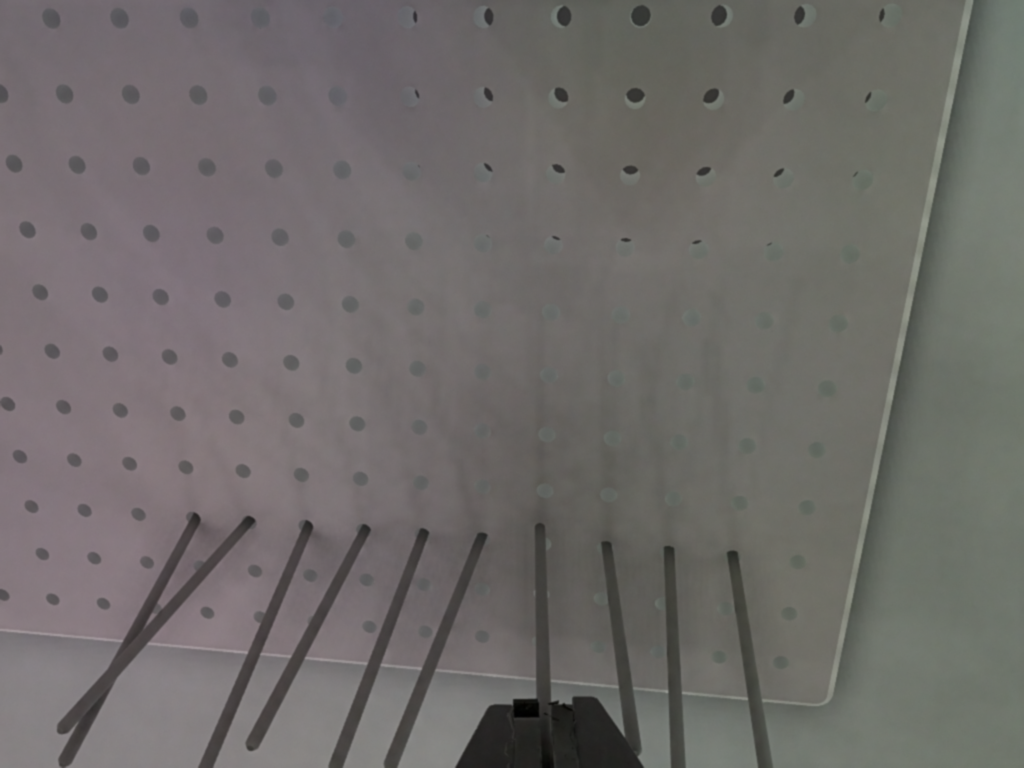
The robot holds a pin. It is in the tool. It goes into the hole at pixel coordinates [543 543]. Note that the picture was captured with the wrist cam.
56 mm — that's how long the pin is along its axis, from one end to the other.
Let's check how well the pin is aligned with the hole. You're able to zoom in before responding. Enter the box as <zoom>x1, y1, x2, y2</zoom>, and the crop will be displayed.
<zoom>380, 470, 620, 710</zoom>
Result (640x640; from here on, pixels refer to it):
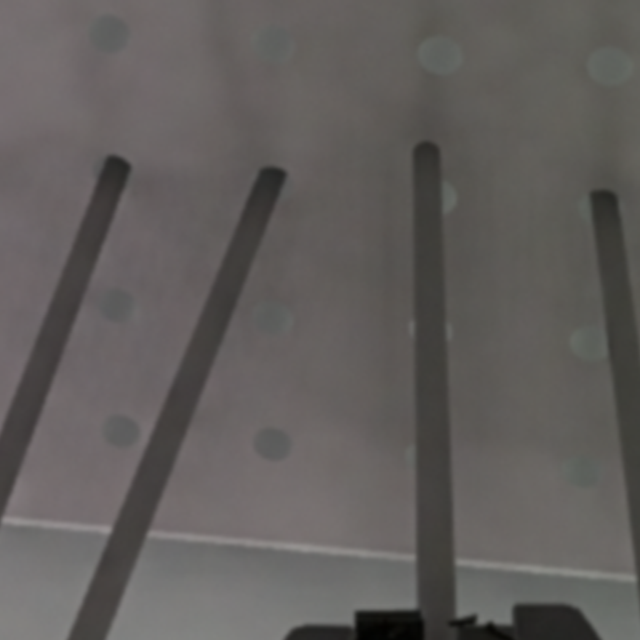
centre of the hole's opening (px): (435,196)
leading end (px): (426,149)
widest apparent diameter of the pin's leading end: 29 px
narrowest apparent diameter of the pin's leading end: 26 px
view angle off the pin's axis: 28°
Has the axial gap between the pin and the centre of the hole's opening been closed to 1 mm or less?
yes
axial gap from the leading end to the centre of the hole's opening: 1 mm
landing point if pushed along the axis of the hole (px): (427,142)
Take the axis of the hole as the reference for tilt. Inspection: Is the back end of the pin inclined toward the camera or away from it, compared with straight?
The back end is inclined 6° toward the camera.
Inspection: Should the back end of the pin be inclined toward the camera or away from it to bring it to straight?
The back end should be inclined 6° away from the camera.
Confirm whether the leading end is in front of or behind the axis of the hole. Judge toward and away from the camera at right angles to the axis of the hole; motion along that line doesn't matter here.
in front
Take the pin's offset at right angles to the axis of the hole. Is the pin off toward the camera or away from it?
toward
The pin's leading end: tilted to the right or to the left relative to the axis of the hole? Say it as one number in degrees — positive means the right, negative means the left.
-6
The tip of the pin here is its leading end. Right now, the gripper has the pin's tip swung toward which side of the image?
Left
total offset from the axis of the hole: 4 mm
